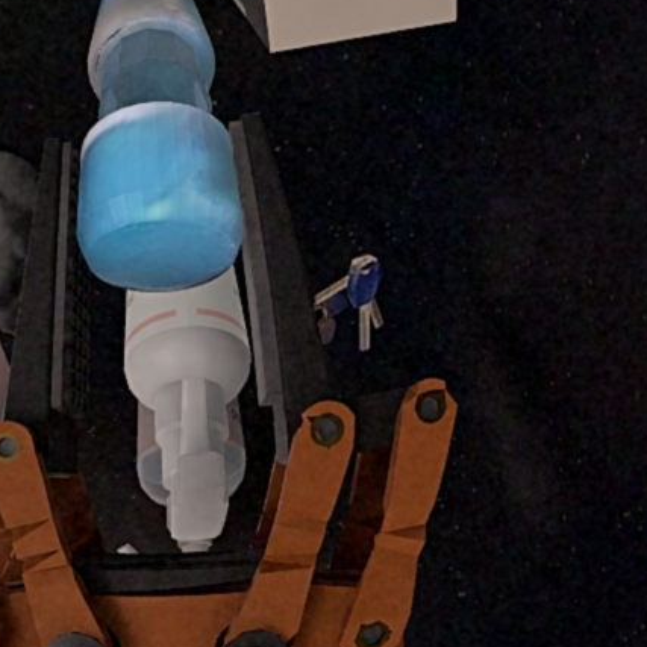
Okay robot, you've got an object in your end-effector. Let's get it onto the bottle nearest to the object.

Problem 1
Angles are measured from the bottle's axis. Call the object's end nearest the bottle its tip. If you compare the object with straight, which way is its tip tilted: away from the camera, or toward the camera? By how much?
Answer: Toward the camera, 19 degrees

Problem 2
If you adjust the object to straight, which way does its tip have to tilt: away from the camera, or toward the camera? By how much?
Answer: Away from the camera, 19 degrees

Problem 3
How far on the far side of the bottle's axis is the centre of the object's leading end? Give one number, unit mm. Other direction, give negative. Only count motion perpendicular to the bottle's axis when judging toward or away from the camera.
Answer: +2.5

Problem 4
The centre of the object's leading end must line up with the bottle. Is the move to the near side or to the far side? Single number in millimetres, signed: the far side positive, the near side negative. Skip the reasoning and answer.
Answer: -2.5

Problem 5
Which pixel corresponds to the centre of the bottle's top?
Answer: x=154, y=112

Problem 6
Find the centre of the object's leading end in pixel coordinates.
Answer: x=157, y=156

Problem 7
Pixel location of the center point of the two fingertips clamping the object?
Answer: x=156, y=153

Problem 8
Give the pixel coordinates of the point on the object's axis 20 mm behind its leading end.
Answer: x=160, y=222

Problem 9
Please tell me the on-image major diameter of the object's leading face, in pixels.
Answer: 151

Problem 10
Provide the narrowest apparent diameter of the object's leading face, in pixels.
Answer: 98

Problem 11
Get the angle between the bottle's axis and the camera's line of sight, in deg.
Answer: 26

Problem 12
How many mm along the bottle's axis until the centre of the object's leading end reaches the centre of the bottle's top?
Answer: 20.2 mm

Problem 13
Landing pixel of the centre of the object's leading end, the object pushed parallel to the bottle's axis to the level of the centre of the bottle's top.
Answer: x=154, y=120
